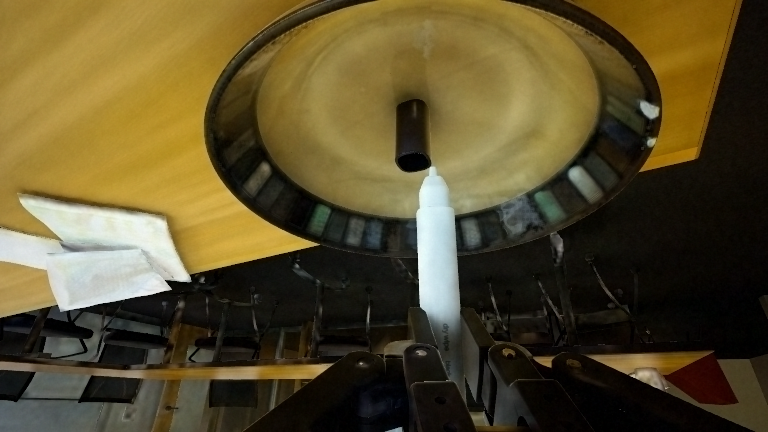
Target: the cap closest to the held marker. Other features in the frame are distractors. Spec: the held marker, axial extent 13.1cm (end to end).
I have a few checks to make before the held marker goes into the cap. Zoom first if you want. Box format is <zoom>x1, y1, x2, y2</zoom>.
<zoom>370, 130, 490, 250</zoom>
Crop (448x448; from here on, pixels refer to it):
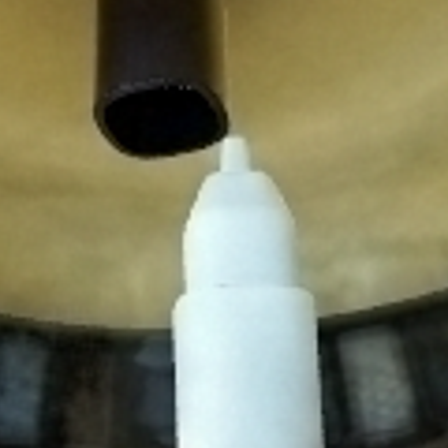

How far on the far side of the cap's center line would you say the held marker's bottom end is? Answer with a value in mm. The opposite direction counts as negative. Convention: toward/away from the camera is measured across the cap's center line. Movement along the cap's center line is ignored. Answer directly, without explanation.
+1.3

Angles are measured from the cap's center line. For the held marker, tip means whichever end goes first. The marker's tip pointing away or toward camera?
toward
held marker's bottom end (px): (234, 137)
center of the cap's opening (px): (161, 120)
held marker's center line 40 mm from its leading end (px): (248, 418)
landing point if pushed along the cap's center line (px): (233, 122)
